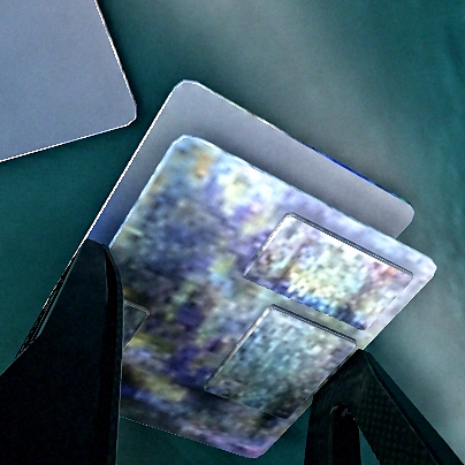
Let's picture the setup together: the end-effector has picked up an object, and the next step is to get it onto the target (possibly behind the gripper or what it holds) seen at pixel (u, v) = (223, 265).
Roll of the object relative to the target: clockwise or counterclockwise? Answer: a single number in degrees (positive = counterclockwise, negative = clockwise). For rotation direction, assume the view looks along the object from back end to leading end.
0
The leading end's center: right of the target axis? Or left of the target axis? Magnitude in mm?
left, 0.4 mm
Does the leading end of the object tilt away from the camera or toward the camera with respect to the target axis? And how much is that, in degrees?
0°
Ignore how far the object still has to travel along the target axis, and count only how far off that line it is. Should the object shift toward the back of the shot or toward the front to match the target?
Toward the front
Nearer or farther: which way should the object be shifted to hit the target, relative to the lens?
Nearer
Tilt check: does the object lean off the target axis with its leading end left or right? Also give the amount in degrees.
left, 1°
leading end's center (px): (226, 324)
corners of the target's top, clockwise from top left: (179, 72), (424, 208), (253, 401), (36, 319)
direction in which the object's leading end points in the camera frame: [-0.08, -0.50, 0.86]
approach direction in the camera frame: [-0.05, -0.49, 0.87]
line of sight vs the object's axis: 44°
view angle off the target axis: 37°
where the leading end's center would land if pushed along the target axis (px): (222, 281)
